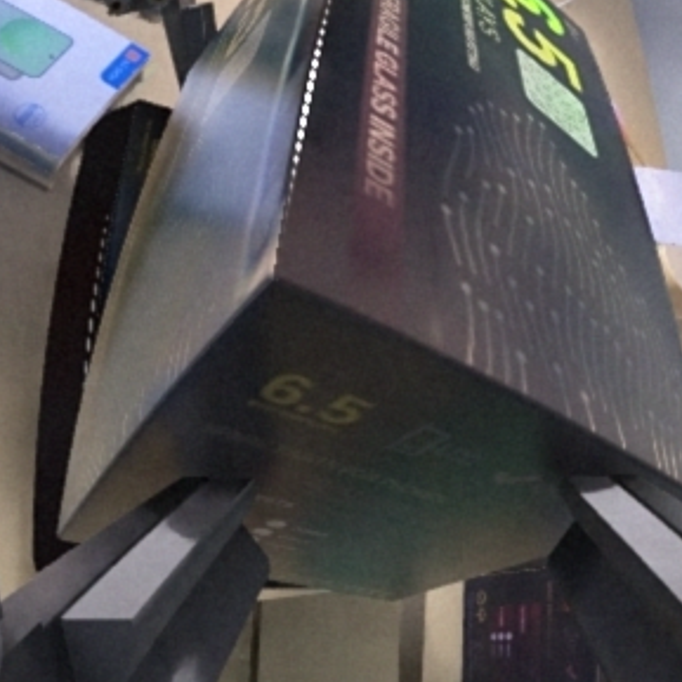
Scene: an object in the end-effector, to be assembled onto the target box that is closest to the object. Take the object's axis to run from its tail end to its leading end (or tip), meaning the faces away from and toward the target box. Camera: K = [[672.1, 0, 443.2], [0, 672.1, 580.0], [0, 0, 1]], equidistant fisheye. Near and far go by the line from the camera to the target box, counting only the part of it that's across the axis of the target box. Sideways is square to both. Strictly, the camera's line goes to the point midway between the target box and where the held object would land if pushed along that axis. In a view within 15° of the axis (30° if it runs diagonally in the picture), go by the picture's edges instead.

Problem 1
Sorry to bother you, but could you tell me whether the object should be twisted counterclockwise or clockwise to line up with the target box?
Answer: Counterclockwise
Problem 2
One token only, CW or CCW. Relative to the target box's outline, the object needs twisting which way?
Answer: CCW
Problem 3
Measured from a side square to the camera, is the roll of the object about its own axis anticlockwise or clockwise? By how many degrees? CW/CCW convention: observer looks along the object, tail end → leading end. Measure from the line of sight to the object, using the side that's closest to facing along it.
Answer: 28° anticlockwise
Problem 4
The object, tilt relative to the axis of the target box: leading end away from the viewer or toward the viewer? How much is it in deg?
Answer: 6° toward
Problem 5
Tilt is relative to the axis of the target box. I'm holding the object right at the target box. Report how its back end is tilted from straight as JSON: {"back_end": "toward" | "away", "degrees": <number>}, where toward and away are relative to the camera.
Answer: {"back_end": "away", "degrees": 6}
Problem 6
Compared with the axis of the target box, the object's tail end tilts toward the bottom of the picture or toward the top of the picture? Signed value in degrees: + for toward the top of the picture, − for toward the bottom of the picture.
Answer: 5
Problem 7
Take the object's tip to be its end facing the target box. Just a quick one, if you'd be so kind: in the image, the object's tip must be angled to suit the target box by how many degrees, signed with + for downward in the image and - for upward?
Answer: -5°
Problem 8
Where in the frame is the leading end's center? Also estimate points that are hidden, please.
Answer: [270, 294]
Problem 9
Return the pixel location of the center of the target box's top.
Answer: [233, 326]
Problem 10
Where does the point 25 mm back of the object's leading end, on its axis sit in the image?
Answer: [316, 247]
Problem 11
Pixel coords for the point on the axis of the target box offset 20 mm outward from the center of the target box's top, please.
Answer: [262, 302]
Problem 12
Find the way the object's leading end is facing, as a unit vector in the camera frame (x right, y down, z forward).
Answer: [-0.68, 0.21, 0.70]
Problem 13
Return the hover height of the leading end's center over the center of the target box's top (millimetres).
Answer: 25
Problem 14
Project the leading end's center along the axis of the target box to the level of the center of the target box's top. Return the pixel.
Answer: [232, 325]
